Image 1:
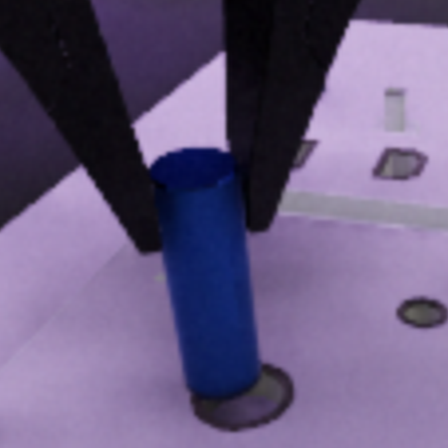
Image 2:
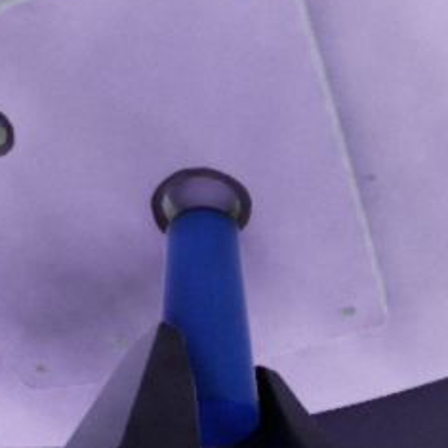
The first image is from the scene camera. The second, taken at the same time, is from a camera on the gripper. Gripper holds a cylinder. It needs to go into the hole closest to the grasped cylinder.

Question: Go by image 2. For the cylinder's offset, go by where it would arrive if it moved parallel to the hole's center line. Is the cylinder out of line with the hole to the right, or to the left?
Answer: right

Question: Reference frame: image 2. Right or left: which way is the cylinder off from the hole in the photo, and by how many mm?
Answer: Right, 0.6 mm

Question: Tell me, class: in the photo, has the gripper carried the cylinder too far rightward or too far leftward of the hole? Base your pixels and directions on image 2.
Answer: It has carried it too far rightward.

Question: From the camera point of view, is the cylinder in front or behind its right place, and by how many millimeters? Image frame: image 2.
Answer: Behind, 4.6 mm

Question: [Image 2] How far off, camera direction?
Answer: 4.6 mm too far from the camera.

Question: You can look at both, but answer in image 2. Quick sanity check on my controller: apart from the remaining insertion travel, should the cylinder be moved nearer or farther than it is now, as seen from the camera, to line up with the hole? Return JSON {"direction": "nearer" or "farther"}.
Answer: {"direction": "nearer"}

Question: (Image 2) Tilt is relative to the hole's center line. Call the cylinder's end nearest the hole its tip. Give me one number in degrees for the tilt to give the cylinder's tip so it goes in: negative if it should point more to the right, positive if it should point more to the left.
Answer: -2°
